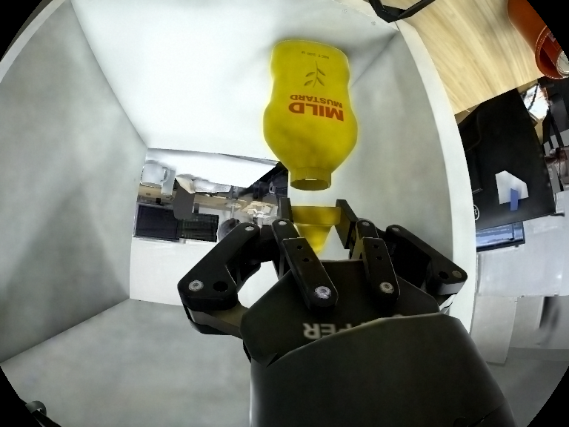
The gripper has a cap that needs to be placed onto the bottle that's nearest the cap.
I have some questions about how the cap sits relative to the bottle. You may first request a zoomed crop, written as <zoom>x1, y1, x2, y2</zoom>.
<zoom>240, 140, 370, 270</zoom>
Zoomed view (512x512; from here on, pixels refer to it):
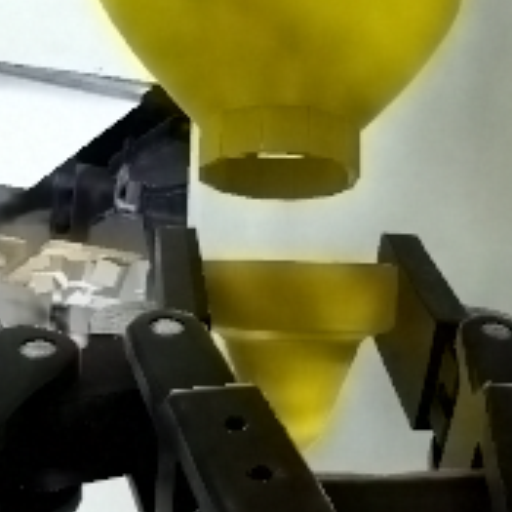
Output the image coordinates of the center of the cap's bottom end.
x=293, y=263
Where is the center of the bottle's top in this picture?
x=278, y=178
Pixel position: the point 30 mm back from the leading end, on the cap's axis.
x=288, y=424
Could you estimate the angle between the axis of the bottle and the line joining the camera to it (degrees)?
72 degrees
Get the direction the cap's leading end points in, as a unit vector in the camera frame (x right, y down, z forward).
[0.03, -1.00, -0.01]
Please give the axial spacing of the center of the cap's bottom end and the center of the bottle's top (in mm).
18.6 mm
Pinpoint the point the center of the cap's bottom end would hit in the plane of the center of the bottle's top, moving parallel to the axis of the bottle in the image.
x=295, y=166
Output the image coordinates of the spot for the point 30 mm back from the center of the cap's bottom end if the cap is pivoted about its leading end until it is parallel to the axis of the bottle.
x=289, y=426
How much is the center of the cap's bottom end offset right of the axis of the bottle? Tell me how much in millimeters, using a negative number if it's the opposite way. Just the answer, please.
3.3
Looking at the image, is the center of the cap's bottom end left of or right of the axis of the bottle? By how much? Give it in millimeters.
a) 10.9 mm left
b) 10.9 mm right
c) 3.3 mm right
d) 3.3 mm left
c
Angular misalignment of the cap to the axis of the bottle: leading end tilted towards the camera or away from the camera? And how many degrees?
towards, 11 degrees
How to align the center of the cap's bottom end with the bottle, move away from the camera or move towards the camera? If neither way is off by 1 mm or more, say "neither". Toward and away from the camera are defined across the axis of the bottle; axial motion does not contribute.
away
